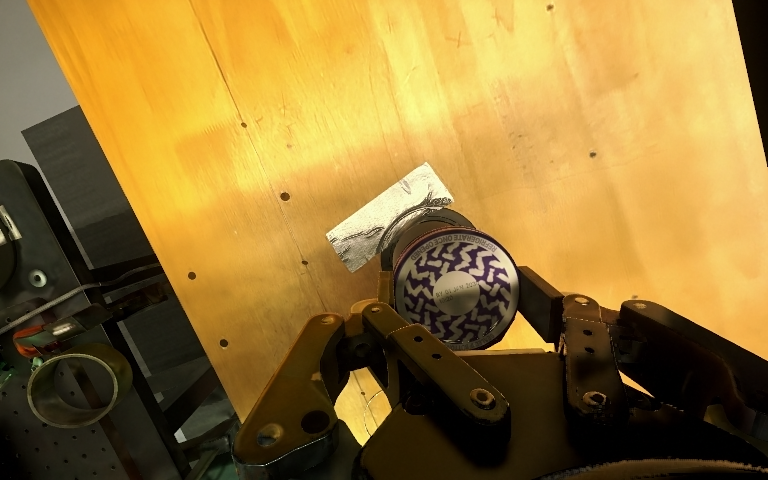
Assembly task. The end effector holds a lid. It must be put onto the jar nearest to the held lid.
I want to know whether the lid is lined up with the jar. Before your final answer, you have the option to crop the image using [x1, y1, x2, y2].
[340, 140, 590, 390]
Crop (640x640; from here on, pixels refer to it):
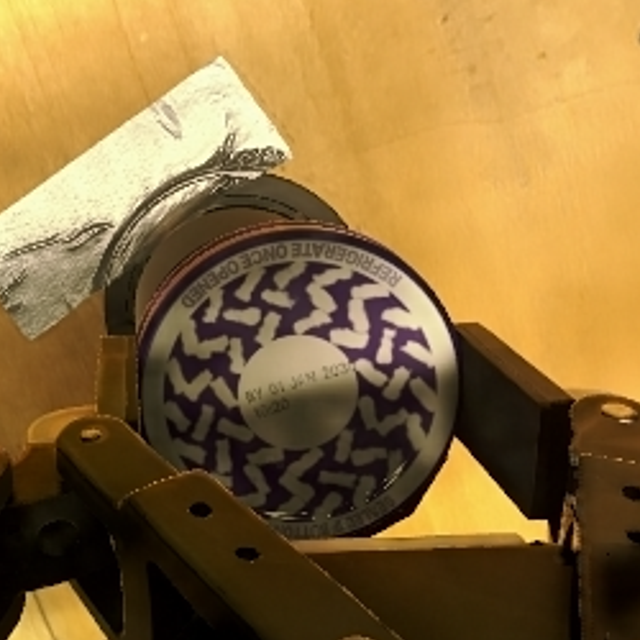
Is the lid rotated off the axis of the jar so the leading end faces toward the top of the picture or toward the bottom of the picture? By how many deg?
up, 1 degree
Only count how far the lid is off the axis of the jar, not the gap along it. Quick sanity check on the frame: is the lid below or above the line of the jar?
Above
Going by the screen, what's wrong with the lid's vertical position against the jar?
It's high
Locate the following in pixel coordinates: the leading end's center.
[289, 379]
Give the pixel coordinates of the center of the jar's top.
[319, 429]
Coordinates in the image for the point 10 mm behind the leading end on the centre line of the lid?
[299, 396]
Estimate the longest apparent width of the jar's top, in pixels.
267 px
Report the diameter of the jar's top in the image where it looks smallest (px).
246 px
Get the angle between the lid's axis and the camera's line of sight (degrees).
22 degrees
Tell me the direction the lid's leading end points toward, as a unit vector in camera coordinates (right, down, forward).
[0.02, -0.17, 0.99]
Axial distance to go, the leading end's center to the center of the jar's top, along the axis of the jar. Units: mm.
13.9 mm
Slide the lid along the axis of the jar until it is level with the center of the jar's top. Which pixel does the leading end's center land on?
[277, 360]
